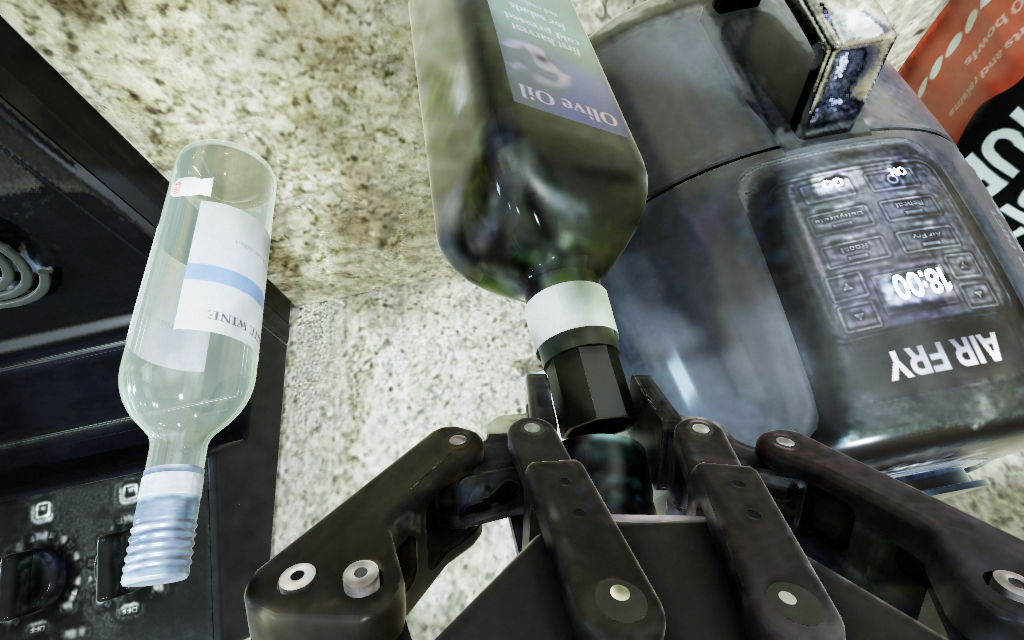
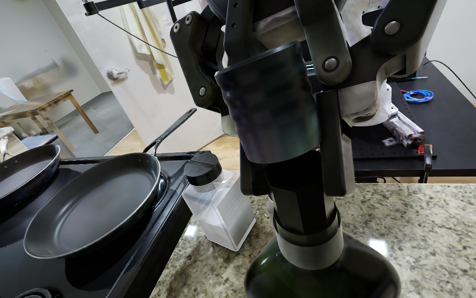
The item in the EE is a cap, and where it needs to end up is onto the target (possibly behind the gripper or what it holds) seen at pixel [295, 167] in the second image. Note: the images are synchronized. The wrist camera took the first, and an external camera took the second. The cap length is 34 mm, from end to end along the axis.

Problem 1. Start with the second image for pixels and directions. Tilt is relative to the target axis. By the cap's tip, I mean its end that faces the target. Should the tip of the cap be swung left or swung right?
It should be swung left.
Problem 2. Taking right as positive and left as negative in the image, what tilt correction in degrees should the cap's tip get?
-5.8°
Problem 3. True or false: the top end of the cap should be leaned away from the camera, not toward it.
False
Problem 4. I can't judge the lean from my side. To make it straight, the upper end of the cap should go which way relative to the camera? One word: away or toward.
toward
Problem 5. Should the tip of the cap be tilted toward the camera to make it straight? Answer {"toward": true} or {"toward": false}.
{"toward": false}
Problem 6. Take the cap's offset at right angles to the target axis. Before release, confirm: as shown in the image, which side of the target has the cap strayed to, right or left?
Left
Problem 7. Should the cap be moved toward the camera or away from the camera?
toward the camera
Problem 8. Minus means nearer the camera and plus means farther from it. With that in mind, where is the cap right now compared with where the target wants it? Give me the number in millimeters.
+5.2 mm
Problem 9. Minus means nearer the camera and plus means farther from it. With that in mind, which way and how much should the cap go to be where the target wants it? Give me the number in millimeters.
-5.2 mm
